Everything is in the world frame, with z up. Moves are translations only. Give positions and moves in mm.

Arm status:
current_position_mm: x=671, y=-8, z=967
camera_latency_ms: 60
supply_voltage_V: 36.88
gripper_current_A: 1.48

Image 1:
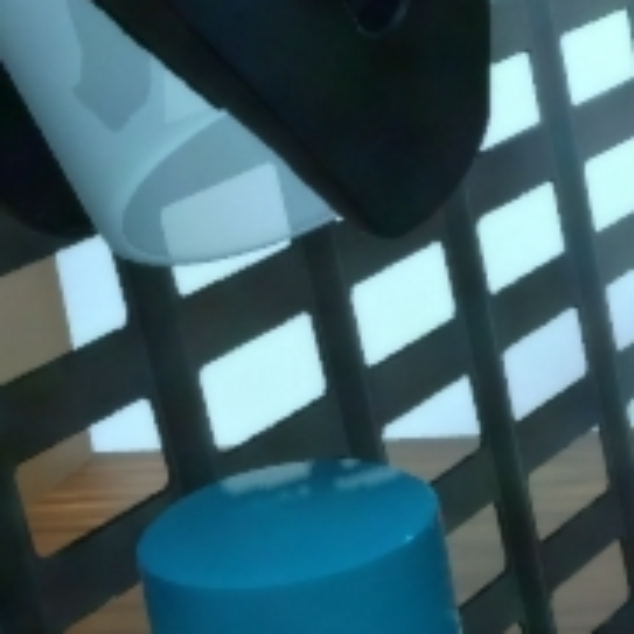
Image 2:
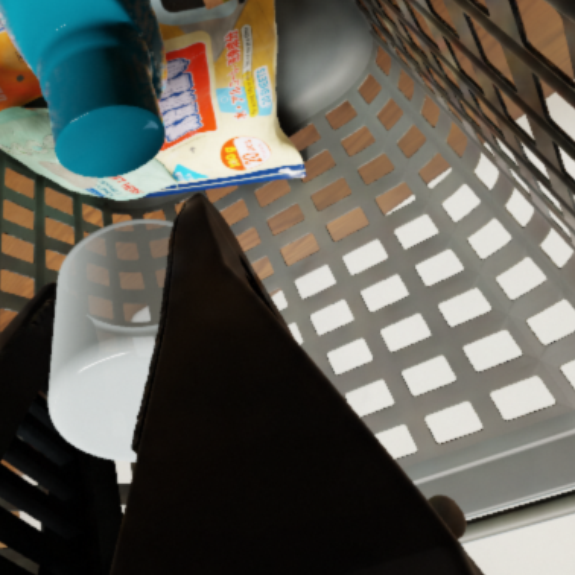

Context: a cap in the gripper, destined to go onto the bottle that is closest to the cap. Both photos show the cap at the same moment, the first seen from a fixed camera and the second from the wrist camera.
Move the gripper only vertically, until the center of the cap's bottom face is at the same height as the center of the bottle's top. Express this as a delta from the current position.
x=0, y=0, z=-30
